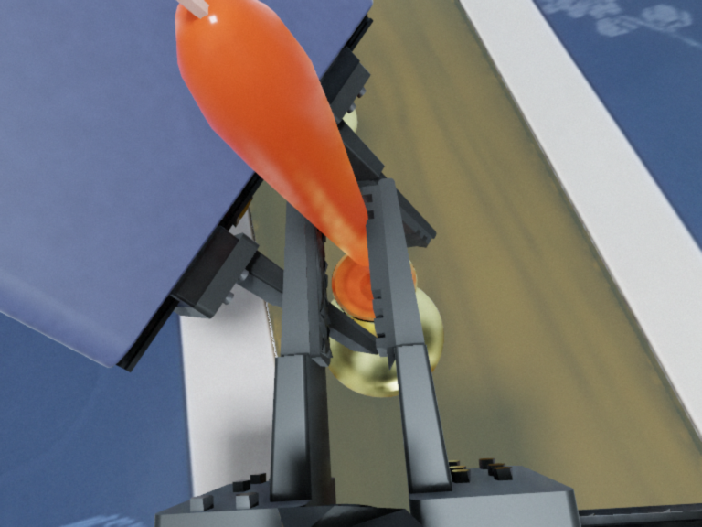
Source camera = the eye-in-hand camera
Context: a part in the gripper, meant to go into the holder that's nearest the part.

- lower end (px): (365, 252)
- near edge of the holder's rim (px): (379, 316)
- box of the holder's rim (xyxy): [336, 247, 411, 316]
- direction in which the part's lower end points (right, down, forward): [0.09, 0.06, 0.99]
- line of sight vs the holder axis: 25°
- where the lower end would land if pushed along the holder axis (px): (366, 257)
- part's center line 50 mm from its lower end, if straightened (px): (353, 177)

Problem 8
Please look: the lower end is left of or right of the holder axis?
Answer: left

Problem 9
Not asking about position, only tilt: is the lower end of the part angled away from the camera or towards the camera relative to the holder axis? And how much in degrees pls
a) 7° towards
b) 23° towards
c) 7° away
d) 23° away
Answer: d

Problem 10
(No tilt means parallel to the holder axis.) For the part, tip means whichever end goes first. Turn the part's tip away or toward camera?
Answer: toward

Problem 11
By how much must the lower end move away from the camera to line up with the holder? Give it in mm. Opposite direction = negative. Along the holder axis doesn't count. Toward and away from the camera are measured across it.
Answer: -11.1

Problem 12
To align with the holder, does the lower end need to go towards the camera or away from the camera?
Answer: towards
